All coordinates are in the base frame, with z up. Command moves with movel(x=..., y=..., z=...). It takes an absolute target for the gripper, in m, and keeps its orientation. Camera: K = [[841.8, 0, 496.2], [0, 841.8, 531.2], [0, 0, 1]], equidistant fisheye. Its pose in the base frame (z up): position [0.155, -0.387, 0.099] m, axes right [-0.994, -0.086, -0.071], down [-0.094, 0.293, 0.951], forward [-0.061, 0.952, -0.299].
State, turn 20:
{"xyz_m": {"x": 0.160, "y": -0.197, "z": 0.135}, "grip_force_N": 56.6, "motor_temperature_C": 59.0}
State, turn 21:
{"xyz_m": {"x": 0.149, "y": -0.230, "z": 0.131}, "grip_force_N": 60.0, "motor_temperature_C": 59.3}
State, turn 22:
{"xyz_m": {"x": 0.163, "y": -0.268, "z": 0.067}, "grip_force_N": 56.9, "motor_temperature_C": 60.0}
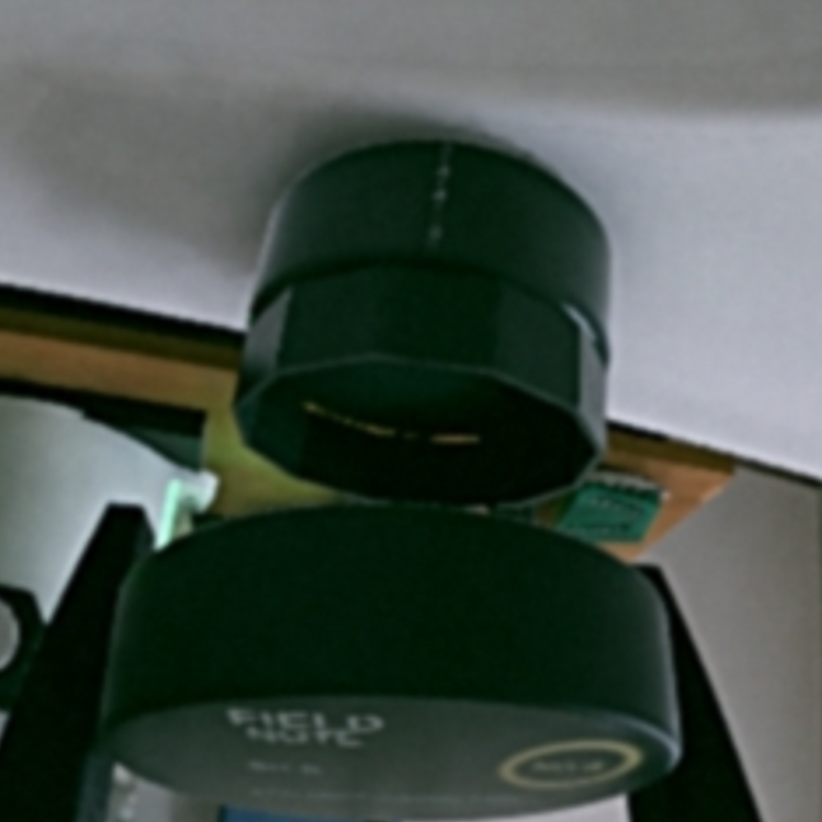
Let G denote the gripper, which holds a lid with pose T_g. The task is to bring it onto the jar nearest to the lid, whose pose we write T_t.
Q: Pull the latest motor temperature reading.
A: 60.0 C
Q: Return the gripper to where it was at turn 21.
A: movel(x=0.149, y=-0.230, z=0.131)
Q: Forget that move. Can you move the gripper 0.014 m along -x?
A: movel(x=0.149, y=-0.268, z=0.067)
